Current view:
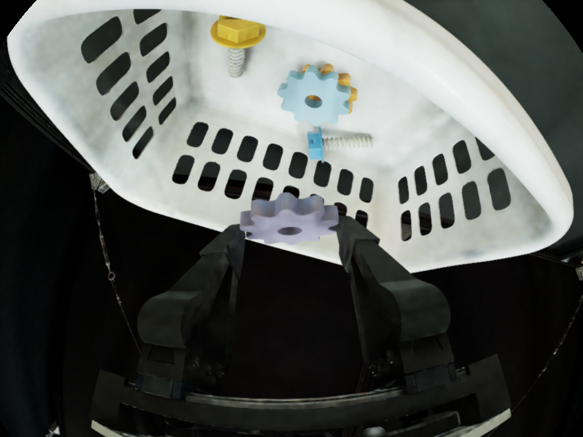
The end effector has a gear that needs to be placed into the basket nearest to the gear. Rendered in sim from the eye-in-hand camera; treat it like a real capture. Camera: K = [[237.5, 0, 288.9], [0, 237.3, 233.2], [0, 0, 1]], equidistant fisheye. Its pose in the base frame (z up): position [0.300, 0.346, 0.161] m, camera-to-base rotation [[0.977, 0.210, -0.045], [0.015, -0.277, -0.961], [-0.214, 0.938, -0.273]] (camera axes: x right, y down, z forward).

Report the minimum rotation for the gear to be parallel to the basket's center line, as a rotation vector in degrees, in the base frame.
[3, -15, 0]
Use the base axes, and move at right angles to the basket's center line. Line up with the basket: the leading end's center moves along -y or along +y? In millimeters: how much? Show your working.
Move right ≈ -0.3 mm, along [1.00, -0.07, 0.00]
Move to the far side ≈ -10.9 mm, along [-0.07, -1.00, 0.00]
y: -0.3 × -0.07 + -10.9 × -1.0 = 10.9 mm
Final answer: 10.9 mm +y
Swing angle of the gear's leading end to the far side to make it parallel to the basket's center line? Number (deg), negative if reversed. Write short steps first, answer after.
Leading end at (289, 215)
10 mm back along its center line: (290, 232)
If it were straight, that would be at (285, 232)
The difference has a component of 0.4 px to the near side
At about 0.51 px/mm, that's 0.4 / 0.51 = 0.8 mm
Its back end leans asin(0.8 / 10) = 5° that way, so its leading end points to the far side
Final answer: -5
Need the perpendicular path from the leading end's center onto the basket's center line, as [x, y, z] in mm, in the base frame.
[0.4, 10.9, 0.0]
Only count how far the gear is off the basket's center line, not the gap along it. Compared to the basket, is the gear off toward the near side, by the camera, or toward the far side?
Toward the far side, 10.9 mm.
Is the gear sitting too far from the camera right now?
Yes
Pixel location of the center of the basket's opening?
(294, 191)
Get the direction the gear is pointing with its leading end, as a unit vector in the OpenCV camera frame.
[-0.04, -0.94, 0.33]
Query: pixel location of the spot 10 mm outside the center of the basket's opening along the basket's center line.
(290, 208)
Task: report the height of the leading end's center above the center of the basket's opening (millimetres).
10.2
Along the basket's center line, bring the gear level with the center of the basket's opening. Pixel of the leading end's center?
(293, 199)
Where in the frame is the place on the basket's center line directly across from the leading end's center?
(290, 208)
